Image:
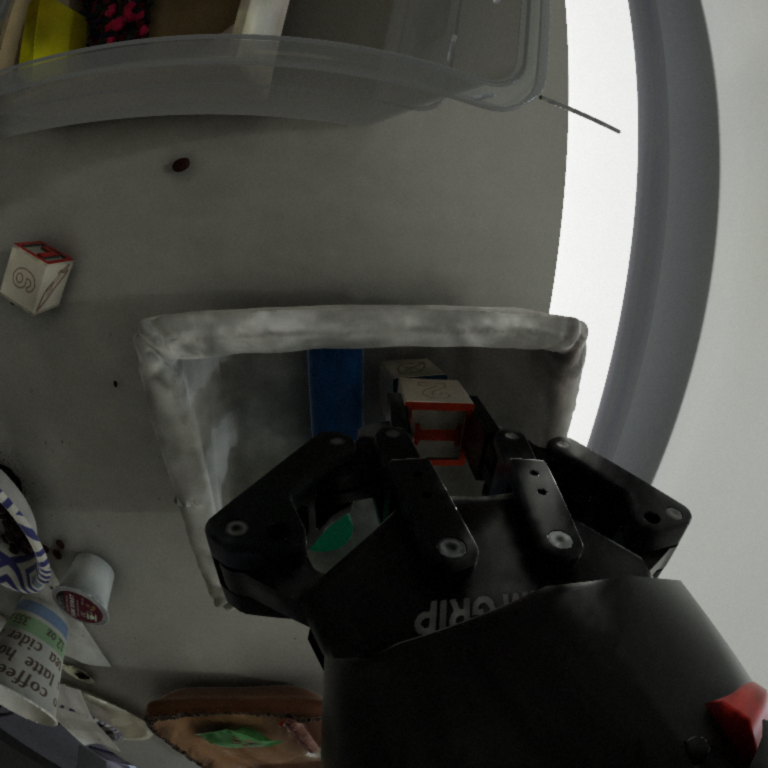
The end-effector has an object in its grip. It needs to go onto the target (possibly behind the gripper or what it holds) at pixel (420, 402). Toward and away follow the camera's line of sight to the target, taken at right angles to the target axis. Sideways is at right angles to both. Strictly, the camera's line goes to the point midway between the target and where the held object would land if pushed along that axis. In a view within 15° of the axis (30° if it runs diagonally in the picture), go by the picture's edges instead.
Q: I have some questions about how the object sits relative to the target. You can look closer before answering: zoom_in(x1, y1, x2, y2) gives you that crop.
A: zoom_in(370, 330, 500, 460)
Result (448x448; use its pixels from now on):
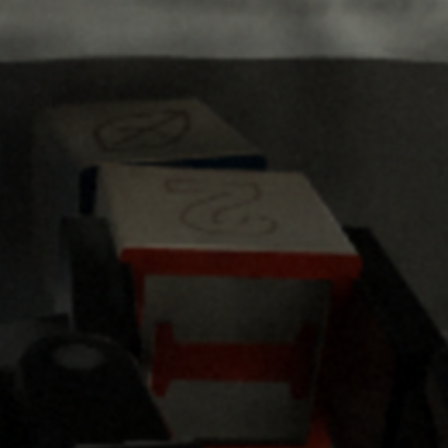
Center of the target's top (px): (172, 251)
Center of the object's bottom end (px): (192, 267)
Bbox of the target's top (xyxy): [77, 152, 269, 348]
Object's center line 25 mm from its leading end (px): (221, 348)
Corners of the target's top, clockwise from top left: (79, 167), (269, 152), (256, 326), (77, 348)
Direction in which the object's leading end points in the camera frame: [-0.04, -0.35, 0.94]
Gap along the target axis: 14.1 mm
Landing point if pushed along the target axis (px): (160, 229)
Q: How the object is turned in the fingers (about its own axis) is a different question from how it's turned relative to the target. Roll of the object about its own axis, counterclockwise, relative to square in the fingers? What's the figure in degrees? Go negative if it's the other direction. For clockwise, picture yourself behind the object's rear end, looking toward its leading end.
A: 0
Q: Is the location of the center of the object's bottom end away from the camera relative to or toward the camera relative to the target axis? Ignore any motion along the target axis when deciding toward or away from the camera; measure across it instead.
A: Toward
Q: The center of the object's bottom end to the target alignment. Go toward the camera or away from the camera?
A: Away
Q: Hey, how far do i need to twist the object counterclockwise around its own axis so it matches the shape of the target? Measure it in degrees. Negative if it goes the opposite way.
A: 3
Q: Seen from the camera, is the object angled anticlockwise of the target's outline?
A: No
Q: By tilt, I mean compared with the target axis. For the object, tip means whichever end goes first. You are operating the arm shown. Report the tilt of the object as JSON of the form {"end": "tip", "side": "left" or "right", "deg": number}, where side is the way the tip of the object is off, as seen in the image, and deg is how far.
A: {"end": "tip", "side": "right", "deg": 9}
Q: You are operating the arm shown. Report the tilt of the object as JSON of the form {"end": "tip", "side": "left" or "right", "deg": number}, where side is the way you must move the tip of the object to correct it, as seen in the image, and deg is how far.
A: {"end": "tip", "side": "left", "deg": 9}
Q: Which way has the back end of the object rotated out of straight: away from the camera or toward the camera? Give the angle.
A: Toward the camera, 8°
